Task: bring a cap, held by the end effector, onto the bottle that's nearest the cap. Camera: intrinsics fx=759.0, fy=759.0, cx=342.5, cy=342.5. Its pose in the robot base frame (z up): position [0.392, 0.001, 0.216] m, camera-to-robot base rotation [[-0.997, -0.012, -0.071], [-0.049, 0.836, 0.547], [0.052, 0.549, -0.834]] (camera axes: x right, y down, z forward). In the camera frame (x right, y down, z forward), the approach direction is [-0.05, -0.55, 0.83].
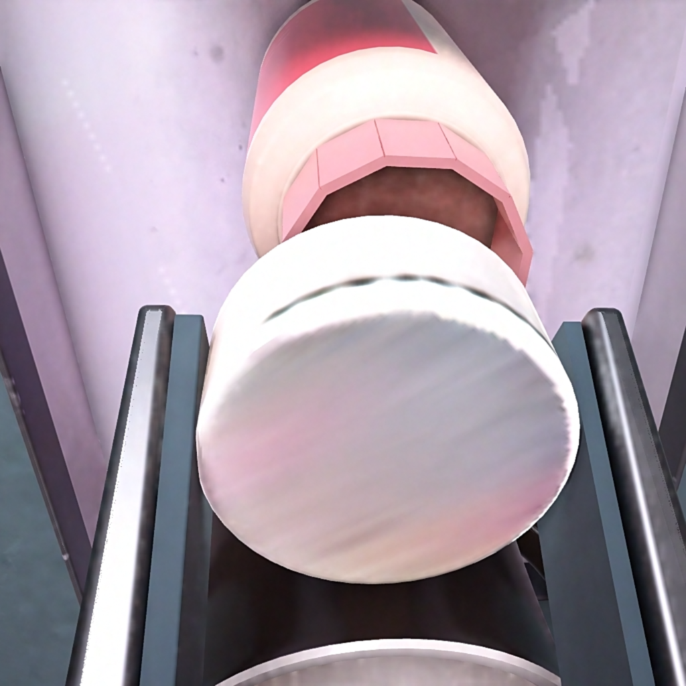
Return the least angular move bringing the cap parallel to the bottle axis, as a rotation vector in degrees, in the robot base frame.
[2, 0, 0]
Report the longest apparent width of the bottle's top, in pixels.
255 px
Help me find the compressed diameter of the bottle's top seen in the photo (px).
220 px
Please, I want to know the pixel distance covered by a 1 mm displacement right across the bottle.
7.3
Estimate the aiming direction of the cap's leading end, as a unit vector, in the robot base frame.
[0.00, -0.03, -1.00]
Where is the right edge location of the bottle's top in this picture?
(532,251)
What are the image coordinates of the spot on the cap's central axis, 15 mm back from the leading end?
(385,440)
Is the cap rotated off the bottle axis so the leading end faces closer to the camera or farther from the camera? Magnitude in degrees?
Closer, 1.5°
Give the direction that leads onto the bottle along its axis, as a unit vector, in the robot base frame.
[0.00, 0.00, -1.00]
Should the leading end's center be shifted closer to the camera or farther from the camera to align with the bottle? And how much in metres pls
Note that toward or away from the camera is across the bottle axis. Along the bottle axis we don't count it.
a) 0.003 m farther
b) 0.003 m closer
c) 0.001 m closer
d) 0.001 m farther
b
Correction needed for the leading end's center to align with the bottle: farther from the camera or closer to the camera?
Closer
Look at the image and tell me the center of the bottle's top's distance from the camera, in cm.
10.6 cm
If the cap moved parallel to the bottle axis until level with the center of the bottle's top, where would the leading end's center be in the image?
(366,306)
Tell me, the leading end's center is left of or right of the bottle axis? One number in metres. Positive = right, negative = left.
-0.006
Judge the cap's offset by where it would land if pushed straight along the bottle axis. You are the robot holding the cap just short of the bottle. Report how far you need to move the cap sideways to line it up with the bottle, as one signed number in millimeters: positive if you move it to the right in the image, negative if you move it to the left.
+6 mm
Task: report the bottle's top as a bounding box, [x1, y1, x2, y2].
[280, 155, 530, 378]
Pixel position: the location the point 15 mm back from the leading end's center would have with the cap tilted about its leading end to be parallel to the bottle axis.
(386,437)
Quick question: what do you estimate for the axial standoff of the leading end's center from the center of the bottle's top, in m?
0.013 m
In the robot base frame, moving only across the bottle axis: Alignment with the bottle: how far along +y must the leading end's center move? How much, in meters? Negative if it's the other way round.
-0.005
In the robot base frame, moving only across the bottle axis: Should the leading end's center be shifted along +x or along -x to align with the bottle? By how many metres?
-x, 0.005 m
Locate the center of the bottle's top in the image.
(406,277)
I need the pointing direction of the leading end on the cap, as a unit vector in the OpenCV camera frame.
[-0.05, -0.57, 0.82]
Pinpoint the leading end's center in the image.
(374,360)
